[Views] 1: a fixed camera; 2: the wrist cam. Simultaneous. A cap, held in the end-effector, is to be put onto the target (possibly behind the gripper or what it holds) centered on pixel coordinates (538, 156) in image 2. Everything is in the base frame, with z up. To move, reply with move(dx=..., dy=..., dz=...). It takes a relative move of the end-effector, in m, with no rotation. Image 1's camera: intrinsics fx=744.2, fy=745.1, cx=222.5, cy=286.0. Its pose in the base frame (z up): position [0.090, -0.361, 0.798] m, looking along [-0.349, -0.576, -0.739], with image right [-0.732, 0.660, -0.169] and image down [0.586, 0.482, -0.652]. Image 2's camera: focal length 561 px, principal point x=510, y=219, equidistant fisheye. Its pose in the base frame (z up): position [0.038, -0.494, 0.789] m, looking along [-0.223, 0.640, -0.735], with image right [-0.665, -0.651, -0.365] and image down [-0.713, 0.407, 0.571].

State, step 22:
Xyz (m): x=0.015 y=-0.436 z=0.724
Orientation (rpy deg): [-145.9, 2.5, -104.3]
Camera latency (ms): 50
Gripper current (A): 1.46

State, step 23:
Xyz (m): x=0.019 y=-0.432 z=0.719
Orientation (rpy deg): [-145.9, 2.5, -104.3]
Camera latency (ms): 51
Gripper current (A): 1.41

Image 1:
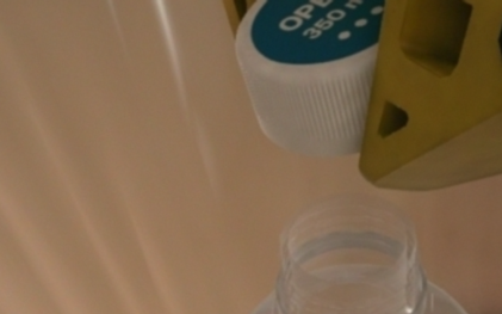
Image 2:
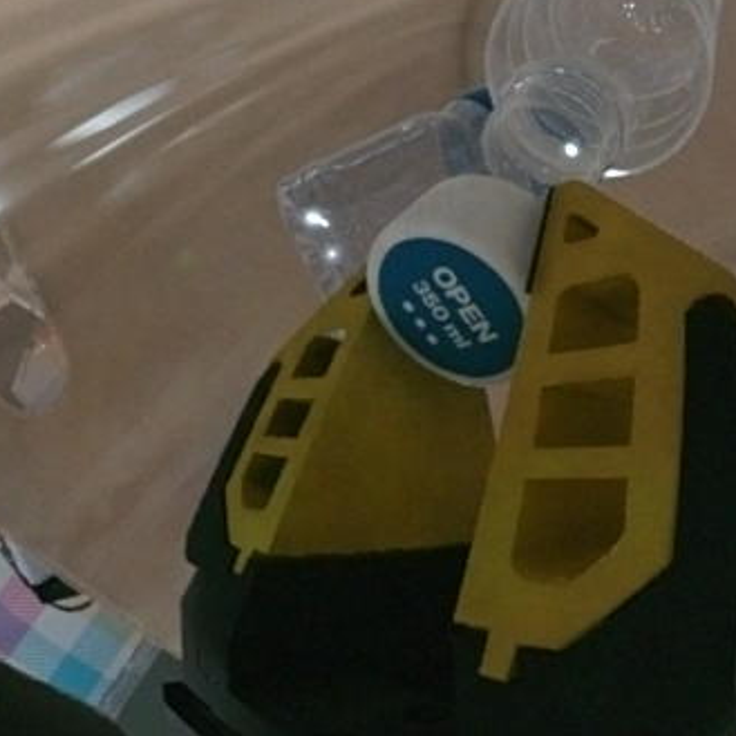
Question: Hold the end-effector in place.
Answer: move(dx=0.000, dy=0.000, dz=0.000)
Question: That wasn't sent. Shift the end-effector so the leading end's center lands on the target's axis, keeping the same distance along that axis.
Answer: move(dx=0.003, dy=0.000, dz=0.000)
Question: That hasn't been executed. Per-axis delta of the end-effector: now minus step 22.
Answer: x=0.004 y=0.004 z=-0.005
